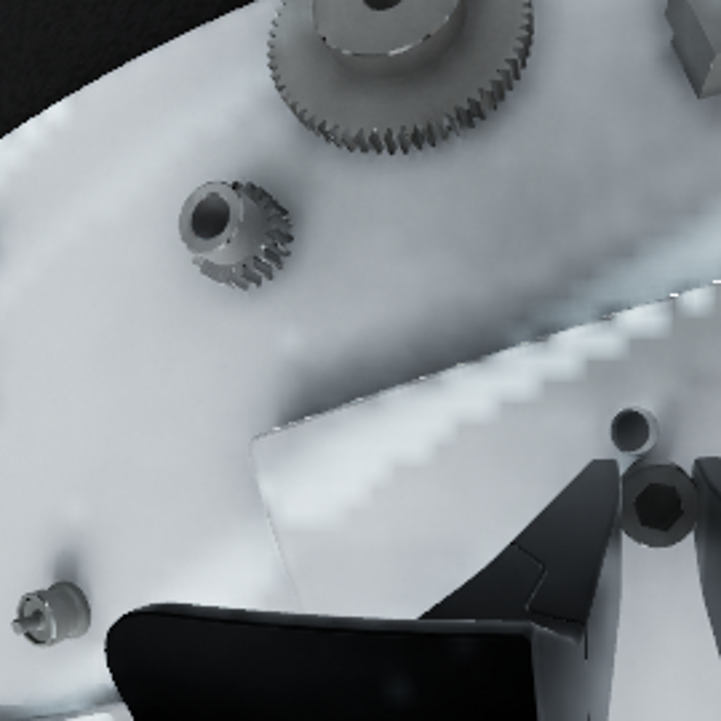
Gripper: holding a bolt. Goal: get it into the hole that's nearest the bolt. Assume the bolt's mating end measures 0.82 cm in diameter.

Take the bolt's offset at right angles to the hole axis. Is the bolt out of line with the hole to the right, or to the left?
right

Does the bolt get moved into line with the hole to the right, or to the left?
left

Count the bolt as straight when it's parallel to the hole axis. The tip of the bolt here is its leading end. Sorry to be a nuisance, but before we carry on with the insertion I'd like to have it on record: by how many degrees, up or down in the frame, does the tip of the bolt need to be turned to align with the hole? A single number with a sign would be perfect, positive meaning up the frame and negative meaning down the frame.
-5°

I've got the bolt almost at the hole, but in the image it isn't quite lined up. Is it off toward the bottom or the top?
bottom

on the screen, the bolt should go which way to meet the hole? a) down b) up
b

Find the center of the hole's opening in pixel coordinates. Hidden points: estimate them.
(634,430)

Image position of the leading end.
(645,479)

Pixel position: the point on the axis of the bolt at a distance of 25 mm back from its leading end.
(656,502)

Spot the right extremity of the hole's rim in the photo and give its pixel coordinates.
(658,430)

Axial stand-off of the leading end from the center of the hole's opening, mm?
Hard to tell when looking along the axis: roughly 0 to 8 mm. A look from the side would help.

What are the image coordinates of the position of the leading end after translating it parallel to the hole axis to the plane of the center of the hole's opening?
(645,479)
